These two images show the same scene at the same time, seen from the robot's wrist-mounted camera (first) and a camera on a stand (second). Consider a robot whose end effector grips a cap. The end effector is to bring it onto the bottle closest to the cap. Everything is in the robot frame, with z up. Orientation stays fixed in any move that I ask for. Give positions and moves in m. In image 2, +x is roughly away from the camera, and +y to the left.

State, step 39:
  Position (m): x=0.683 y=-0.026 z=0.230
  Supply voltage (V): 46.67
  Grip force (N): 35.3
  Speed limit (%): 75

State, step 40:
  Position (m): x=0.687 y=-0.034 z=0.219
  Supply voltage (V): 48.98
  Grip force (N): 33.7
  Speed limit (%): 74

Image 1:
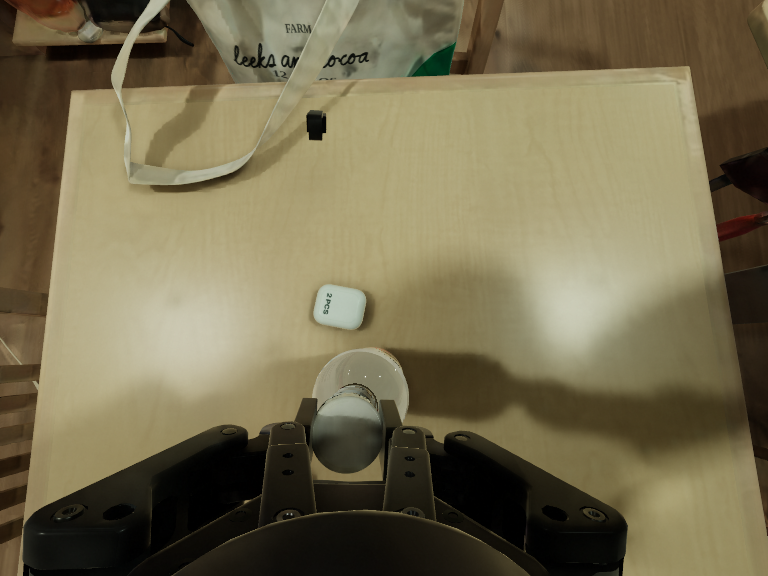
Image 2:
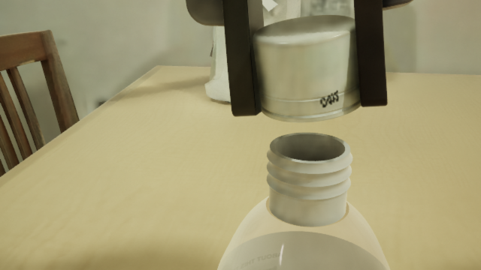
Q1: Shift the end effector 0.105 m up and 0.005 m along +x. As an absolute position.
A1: x=0.692 y=-0.034 z=0.324

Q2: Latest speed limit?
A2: 74%

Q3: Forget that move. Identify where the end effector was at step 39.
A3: x=0.683 y=-0.026 z=0.230

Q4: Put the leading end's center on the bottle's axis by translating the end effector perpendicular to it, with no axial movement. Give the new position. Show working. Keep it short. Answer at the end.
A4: Now at x=0.687 y=-0.034 z=0.219
Move by x=-0.003 y=0.000 z=0.000
x: 0.687 - 0.003 = 0.684
y: -0.034 + 0.000 = -0.034
z: 0.219 + 0.000 = 0.219
Answer: x=0.684 y=-0.034 z=0.219
